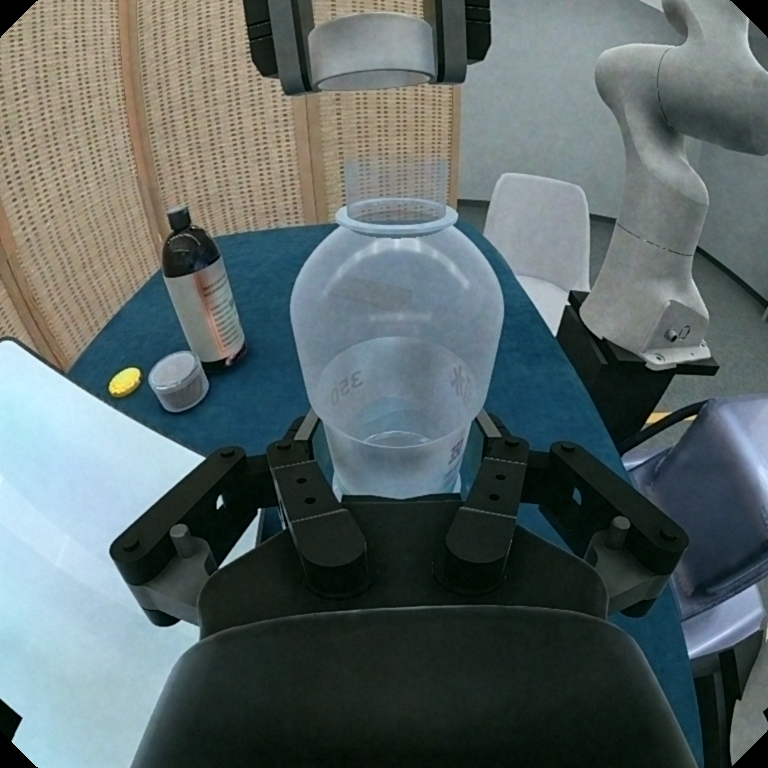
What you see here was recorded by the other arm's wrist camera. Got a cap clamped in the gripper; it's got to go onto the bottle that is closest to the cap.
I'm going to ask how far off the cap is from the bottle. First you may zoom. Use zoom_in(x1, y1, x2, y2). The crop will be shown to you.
zoom_in(210, 0, 540, 330)
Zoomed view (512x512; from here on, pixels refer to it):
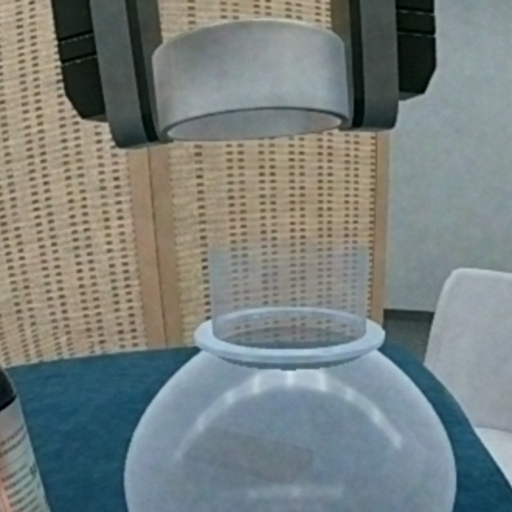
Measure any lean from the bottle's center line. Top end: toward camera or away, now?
away
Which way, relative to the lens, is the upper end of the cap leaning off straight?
Away from the lens
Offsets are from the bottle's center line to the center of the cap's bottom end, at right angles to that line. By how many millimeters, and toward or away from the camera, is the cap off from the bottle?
7.6 mm away from the camera.
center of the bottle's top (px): (289, 326)
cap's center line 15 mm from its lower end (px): (247, 46)
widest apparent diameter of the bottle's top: 190 px
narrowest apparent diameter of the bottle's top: 49 px
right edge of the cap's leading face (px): (348, 123)
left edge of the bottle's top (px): (193, 330)
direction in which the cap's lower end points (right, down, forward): [0.07, 0.78, 0.62]
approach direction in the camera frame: [0.02, 0.73, 0.68]
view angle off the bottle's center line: 75°
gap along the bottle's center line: 3.43 cm
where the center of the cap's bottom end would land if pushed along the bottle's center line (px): (260, 316)
